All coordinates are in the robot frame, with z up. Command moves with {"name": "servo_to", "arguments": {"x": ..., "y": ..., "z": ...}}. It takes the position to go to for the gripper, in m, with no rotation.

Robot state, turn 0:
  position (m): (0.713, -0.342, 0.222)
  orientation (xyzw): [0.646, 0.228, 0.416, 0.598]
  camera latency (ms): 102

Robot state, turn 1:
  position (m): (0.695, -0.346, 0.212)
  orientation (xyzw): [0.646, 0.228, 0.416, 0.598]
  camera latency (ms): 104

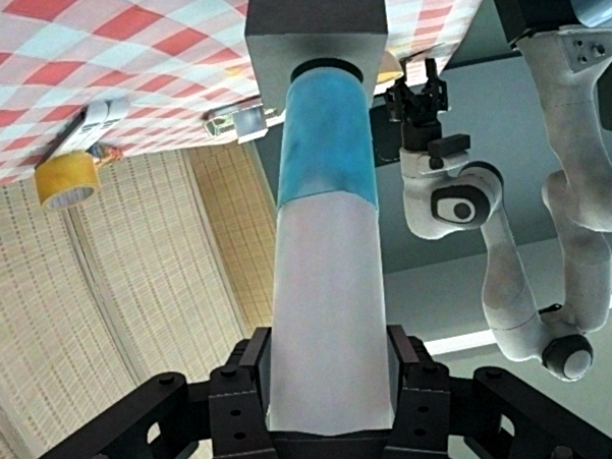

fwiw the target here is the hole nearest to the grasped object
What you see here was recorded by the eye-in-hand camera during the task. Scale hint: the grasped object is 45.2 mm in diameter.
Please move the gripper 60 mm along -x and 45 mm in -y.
{"name": "servo_to", "arguments": {"x": 0.635, "y": -0.391, "z": 0.212}}
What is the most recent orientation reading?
[0.646, 0.228, 0.416, 0.598]
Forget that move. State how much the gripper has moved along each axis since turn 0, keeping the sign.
(-0.018, -0.004, -0.010)
